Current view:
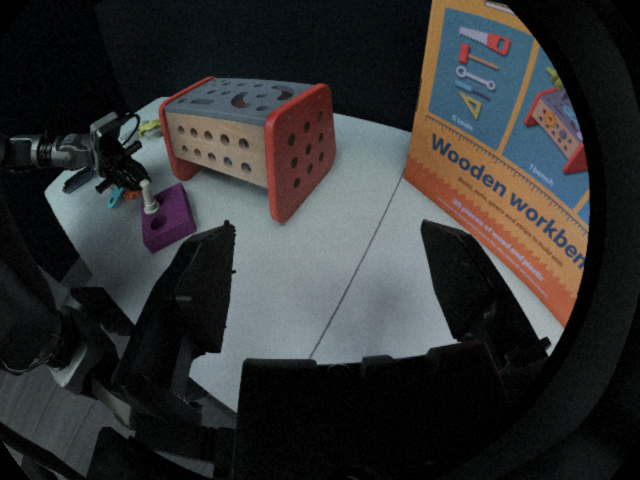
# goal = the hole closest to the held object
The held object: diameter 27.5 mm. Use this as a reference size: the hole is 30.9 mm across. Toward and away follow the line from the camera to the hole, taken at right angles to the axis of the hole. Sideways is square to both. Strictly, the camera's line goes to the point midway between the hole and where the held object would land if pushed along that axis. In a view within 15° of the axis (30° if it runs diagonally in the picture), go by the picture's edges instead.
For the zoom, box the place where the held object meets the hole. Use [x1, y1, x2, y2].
[90, 160, 190, 260]
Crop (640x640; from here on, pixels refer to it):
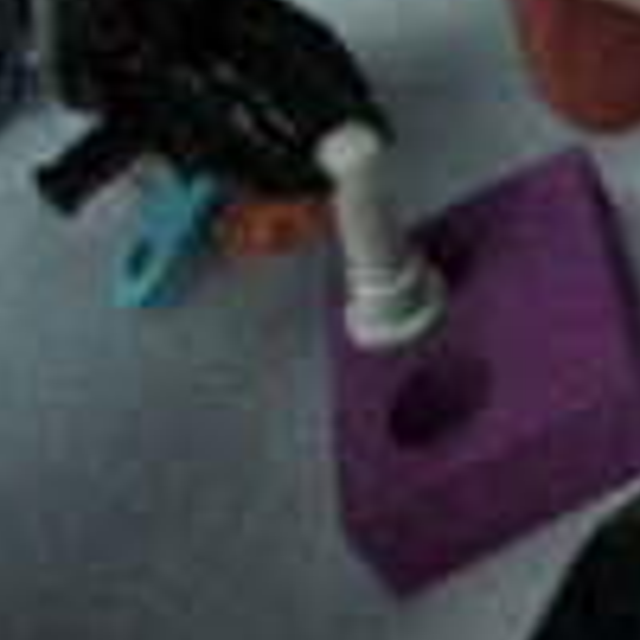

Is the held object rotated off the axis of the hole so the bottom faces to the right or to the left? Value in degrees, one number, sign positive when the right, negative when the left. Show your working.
Bottom at [399, 315]
50 mm back along its center line: [355, 168]
If it were straight, that would be at [309, 172]
The difference has a component of 41.6 px to the right
At about 4.14 px/mm, that's 41.6 / 4.14 = 10.0 mm
Its top leans asin(10.0 / 50) = 12° that way, so its bottom points to the left
Final answer: -12

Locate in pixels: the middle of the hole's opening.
[424, 275]

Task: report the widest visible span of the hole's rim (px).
114 px

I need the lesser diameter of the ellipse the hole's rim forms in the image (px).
61 px

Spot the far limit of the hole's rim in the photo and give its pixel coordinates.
[408, 250]

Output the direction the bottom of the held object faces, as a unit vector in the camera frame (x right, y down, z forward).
[-0.24, 0.60, 0.76]

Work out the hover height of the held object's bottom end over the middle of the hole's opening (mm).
3.0 mm

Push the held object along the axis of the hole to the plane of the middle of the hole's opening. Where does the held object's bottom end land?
[404, 323]

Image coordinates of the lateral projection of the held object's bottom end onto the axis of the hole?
[419, 267]
